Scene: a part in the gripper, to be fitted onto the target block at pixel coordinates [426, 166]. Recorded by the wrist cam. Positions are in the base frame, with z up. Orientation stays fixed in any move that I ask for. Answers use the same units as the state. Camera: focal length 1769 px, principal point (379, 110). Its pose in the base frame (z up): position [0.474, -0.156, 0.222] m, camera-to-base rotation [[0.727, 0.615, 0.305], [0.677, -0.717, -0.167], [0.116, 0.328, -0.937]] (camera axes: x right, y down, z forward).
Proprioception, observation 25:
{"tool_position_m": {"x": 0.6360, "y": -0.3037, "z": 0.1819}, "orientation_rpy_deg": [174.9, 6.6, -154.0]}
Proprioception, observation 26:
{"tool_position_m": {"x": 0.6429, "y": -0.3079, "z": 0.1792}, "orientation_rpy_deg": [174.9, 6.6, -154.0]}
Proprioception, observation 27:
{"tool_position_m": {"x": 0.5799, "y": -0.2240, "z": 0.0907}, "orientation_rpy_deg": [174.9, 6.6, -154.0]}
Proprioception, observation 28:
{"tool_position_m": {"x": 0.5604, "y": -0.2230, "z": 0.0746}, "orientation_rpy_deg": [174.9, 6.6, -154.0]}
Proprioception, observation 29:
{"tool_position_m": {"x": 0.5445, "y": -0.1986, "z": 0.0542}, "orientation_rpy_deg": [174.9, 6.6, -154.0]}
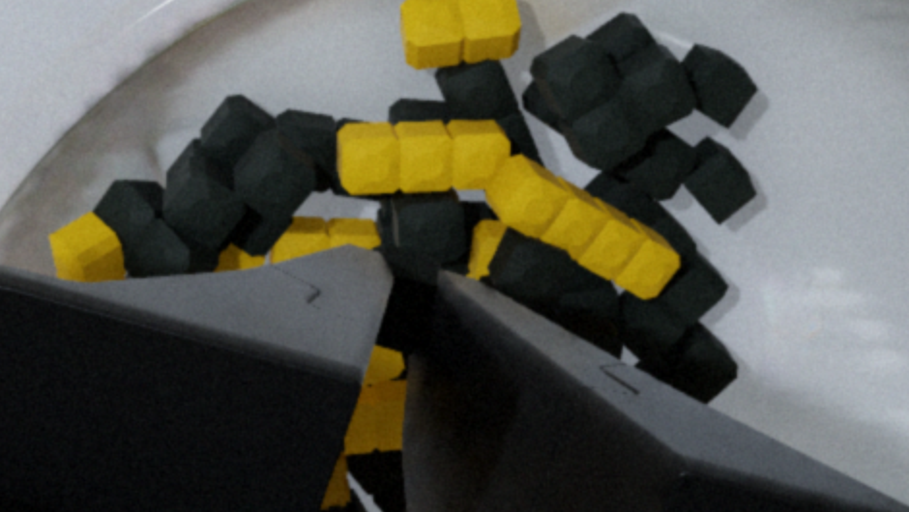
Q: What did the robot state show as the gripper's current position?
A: {"x": 0.5445, "y": -0.1986, "z": 0.0542}

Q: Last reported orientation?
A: [174.9, 6.6, -154.0]

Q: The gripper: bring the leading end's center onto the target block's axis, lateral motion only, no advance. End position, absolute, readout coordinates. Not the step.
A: {"x": 0.5505, "y": -0.1934, "z": 0.0542}

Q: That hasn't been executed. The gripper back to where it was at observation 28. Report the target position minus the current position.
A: {"x": 0.0159, "y": -0.0244, "z": 0.0204}

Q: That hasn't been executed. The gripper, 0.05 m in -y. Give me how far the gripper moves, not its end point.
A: {"x": 0.0000, "y": -0.0500, "z": 0.0000}
